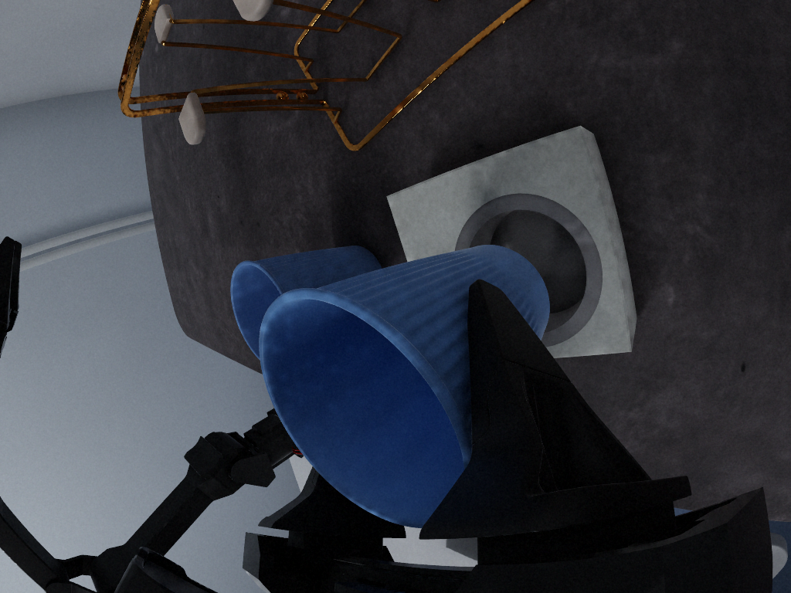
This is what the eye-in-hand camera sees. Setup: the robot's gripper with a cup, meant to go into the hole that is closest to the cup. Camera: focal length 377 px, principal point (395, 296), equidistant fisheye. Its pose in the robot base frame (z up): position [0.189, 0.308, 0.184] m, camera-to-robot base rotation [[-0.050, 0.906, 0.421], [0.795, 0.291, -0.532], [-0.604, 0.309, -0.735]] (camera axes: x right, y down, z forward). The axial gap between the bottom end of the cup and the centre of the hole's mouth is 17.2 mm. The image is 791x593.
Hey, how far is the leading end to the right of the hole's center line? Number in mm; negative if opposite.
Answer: -7.9
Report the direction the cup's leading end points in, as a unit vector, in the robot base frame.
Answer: [-0.03, 0.00, -1.00]
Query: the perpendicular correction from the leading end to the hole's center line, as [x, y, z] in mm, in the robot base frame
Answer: [-11.5, 7.2, 0.0]
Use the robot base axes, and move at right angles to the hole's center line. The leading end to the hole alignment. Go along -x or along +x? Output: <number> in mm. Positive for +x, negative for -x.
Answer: -11.5
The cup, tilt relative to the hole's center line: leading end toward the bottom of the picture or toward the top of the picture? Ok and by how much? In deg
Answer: 2 degrees up
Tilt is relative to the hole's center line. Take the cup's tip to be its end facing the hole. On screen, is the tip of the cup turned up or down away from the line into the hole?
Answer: up
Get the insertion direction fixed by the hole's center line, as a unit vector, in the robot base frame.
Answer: [0.00, 0.00, -1.00]
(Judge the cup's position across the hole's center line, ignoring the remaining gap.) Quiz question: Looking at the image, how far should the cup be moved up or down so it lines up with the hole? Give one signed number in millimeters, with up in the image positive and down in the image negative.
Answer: +11.1 mm
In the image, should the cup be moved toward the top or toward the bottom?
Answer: Top
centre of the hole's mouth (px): (523, 274)
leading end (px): (495, 300)
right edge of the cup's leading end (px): (549, 315)
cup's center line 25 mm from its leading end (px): (473, 319)
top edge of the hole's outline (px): (530, 210)
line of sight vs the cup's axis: 31 degrees
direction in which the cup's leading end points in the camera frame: [0.60, -0.33, 0.72]
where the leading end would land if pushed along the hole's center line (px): (507, 290)
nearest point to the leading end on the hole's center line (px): (512, 283)
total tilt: 2 degrees
